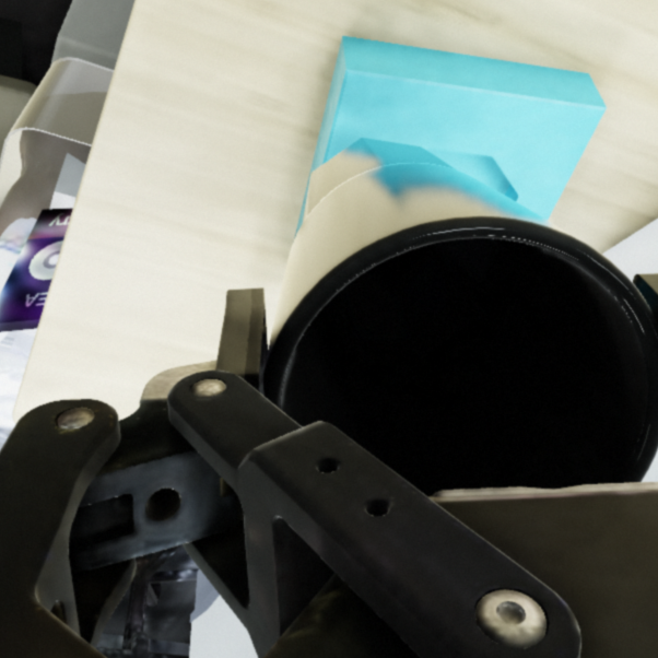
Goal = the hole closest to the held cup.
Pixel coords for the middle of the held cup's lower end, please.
(377, 211)
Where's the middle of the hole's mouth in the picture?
(438, 209)
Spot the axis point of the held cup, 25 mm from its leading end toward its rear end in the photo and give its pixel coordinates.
(387, 234)
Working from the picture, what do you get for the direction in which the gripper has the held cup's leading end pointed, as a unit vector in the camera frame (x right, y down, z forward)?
[-0.05, -0.29, 0.96]
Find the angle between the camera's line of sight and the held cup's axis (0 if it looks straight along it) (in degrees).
18.5
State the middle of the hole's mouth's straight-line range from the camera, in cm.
31.2 cm
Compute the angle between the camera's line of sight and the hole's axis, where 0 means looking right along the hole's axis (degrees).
43.3
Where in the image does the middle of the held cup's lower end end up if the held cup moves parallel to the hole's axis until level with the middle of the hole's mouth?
(370, 162)
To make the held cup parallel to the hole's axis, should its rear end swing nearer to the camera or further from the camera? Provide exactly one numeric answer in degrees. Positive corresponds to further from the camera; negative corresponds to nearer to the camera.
24.5
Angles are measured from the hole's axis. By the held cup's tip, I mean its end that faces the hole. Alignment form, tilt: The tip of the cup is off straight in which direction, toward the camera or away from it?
The tip is off straight by 24.5° away from the camera.
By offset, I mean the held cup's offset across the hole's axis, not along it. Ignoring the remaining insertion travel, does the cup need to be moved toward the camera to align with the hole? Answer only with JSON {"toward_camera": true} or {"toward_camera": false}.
{"toward_camera": false}
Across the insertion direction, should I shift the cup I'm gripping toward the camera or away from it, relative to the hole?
I should shift it away from the camera.
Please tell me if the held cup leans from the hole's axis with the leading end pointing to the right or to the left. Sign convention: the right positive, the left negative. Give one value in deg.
-6.4
